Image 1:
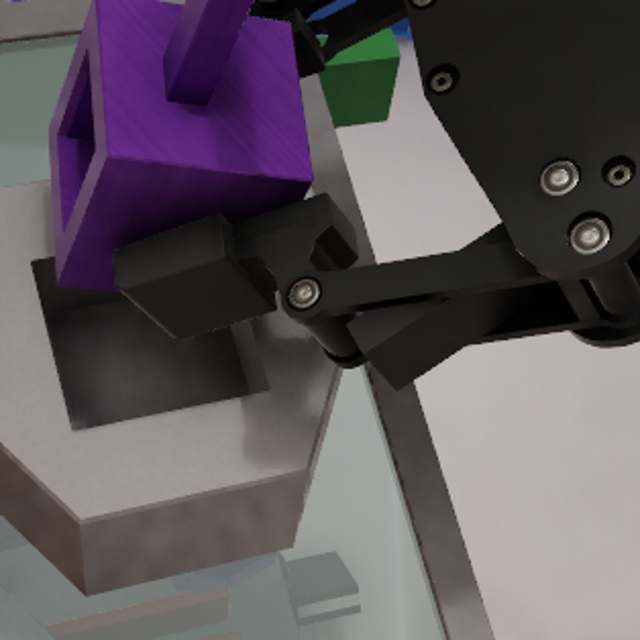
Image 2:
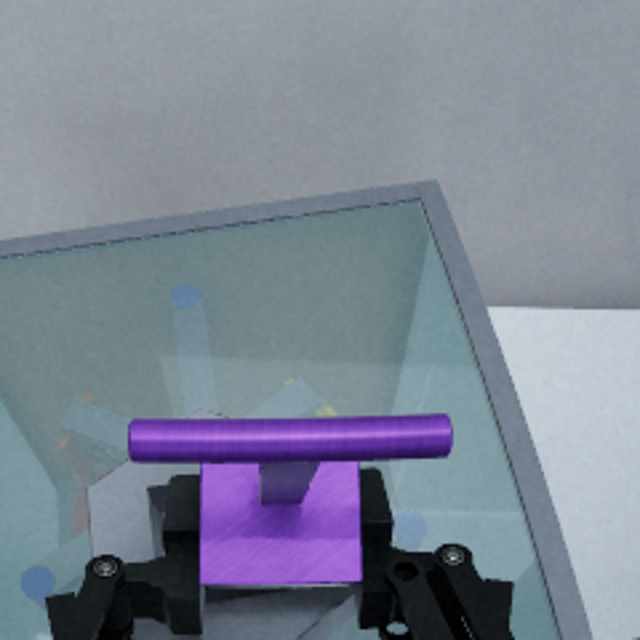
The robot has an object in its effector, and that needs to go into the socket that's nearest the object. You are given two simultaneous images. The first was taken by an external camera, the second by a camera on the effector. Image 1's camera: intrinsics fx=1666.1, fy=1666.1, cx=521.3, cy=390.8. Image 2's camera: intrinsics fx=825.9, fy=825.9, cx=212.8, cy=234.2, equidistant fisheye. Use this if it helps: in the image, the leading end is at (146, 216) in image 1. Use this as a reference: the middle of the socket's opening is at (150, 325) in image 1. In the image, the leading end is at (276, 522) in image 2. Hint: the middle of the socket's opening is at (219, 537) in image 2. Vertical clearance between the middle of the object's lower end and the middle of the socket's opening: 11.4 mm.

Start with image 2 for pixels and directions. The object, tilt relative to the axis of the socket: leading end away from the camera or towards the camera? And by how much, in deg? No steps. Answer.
Away, 14°
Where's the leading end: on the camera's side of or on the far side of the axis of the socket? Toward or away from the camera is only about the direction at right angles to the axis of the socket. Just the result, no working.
Camera's side
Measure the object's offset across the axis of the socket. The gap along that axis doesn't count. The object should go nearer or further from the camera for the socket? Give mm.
Further, 2 mm.
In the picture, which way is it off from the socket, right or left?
right
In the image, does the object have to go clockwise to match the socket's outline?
No.
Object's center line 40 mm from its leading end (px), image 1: (216, 58)
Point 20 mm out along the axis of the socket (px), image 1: (150, 261)
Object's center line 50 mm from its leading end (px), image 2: (283, 494)
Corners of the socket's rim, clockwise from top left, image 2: (146, 487), (274, 467), (297, 588), (160, 609)
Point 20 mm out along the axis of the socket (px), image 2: (212, 508)
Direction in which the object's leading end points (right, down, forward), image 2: [0.05, 0.43, 0.90]
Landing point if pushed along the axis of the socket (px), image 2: (276, 538)
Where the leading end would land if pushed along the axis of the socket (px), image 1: (146, 253)
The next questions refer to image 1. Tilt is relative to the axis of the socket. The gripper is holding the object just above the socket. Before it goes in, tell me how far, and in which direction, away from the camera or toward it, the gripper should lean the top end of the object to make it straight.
3 degrees, toward the camera
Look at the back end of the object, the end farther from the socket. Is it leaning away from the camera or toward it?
Away
